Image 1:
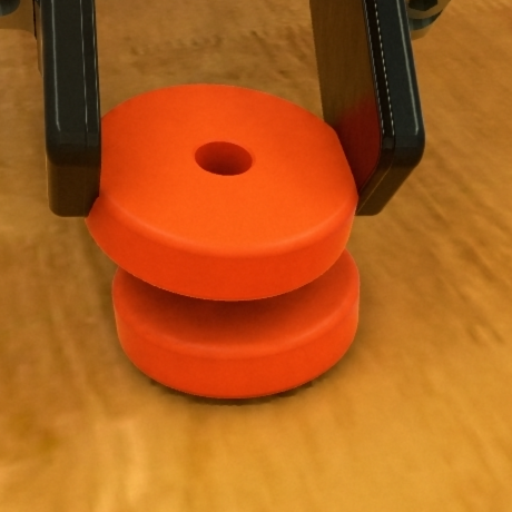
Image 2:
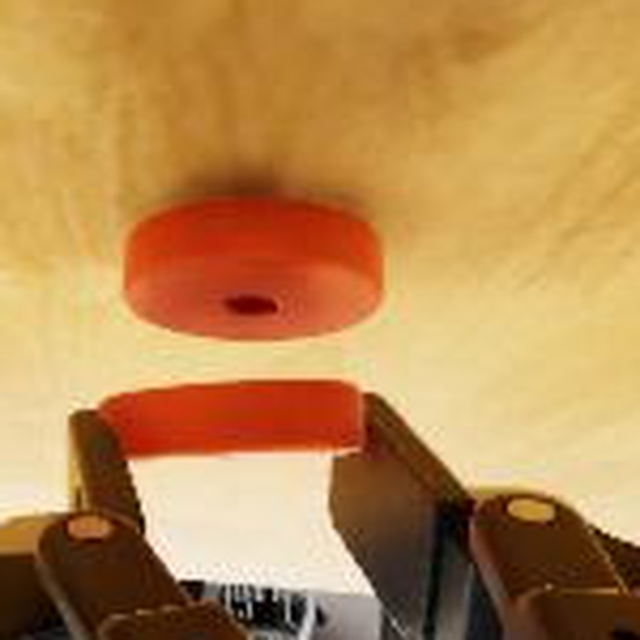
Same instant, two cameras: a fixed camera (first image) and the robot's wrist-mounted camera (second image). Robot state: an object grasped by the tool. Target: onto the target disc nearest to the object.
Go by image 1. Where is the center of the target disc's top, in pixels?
[235, 271]
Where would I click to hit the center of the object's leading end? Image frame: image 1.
[216, 212]
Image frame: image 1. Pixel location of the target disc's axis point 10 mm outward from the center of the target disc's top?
[232, 215]
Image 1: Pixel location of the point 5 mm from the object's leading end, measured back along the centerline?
[220, 183]
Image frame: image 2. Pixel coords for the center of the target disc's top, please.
[249, 306]
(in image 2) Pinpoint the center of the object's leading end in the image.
[226, 392]
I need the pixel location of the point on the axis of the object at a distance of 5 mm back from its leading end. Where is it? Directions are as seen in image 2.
[228, 426]
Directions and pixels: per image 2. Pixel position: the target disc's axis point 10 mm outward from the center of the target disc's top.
[248, 372]
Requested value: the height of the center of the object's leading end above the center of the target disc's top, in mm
12.5 mm
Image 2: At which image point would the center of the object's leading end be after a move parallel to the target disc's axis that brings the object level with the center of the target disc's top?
[228, 310]
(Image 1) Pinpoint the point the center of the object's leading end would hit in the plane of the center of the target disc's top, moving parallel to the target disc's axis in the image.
[221, 284]
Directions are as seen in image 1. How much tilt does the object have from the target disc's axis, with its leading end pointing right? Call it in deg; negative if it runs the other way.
-8
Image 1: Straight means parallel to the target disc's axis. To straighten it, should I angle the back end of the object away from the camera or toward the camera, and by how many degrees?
Away from the camera, 8 degrees
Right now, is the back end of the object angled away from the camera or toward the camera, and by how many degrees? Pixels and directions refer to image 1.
Toward the camera, 8 degrees
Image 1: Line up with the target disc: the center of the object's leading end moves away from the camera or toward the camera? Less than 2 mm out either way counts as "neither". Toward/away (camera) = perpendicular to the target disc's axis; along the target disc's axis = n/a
Away
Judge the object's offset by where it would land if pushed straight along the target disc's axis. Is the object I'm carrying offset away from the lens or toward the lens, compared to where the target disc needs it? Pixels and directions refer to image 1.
It's offset toward the lens.
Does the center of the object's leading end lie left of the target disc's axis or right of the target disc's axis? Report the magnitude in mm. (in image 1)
Left, 2.2 mm
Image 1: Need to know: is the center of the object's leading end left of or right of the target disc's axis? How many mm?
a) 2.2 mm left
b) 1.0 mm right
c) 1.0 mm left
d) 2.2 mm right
a
